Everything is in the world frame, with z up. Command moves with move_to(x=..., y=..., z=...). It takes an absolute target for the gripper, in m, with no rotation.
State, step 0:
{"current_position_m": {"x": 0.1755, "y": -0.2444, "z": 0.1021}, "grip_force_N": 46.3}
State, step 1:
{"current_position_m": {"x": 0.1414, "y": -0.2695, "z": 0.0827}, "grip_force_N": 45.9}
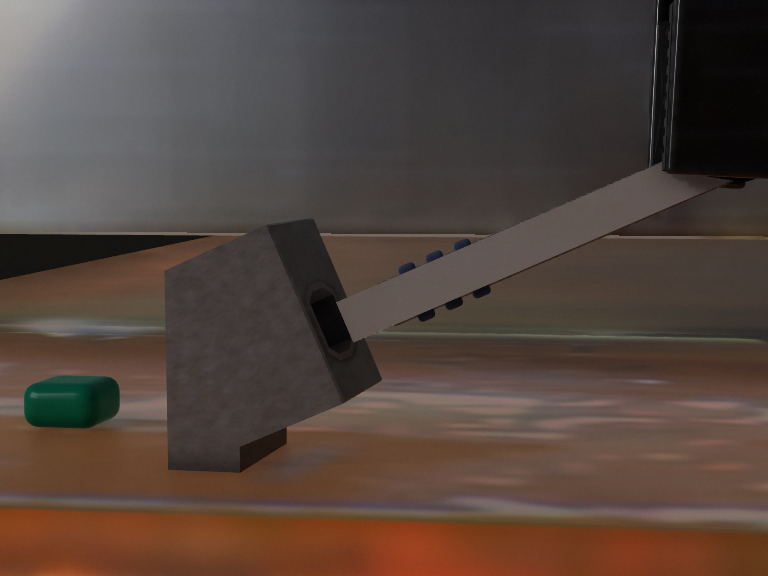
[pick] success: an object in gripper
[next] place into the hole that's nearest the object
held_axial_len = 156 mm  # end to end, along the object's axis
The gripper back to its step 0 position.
move_to(x=0.1755, y=-0.2444, z=0.1021)
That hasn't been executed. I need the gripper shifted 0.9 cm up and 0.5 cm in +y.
move_to(x=0.1414, y=-0.2645, z=0.0917)
